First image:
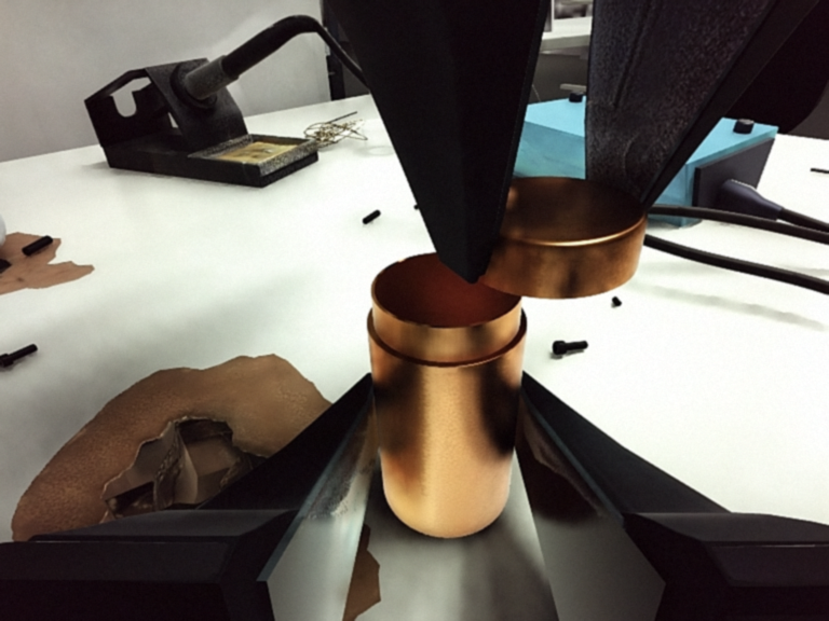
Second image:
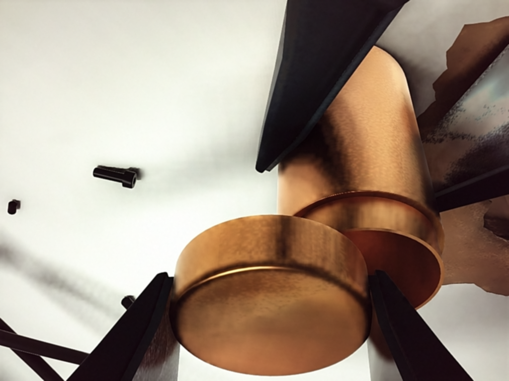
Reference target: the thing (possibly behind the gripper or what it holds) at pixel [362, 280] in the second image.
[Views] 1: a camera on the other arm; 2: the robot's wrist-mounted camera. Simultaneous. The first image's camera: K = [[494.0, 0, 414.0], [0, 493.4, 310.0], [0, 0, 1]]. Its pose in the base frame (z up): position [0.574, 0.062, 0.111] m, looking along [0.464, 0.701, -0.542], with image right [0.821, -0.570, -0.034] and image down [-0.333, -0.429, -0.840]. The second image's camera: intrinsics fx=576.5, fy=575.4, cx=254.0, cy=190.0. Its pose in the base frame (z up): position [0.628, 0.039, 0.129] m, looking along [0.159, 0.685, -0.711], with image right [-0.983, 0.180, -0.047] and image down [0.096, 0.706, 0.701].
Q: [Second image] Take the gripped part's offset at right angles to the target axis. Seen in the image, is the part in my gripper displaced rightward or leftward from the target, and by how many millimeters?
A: Leftward, 16.6 mm
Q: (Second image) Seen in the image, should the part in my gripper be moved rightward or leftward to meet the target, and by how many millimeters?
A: Rightward, 16.6 mm
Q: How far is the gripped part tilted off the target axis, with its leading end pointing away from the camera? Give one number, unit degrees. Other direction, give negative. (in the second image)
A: 0
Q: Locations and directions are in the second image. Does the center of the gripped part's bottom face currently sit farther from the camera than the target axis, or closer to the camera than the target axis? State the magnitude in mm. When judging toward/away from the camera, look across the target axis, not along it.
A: closer, 9.5 mm
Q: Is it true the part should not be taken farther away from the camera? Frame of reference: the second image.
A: No
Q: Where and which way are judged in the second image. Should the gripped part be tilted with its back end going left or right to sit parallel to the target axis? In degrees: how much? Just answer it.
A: left, 1°
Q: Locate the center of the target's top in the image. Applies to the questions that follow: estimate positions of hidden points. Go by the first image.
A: (446, 285)
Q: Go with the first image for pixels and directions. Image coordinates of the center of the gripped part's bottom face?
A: (545, 254)
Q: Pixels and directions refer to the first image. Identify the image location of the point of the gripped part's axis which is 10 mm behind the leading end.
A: (549, 205)
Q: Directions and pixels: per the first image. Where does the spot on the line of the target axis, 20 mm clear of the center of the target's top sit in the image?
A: (446, 188)
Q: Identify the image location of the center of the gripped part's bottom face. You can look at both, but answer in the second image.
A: (270, 278)
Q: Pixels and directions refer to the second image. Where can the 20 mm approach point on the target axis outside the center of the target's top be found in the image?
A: (372, 377)
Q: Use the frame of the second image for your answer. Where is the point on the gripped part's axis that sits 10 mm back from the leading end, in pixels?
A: (270, 328)
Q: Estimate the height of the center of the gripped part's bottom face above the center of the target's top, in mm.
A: 6.1 mm
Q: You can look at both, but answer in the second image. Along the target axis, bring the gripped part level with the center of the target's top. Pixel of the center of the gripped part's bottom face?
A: (271, 251)
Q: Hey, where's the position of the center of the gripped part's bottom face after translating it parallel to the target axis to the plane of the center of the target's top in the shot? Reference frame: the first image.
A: (541, 281)
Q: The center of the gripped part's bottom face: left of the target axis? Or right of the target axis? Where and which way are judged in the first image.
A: right
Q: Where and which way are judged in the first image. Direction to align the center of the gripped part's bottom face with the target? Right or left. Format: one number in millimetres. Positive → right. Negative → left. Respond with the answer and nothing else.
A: -18.9
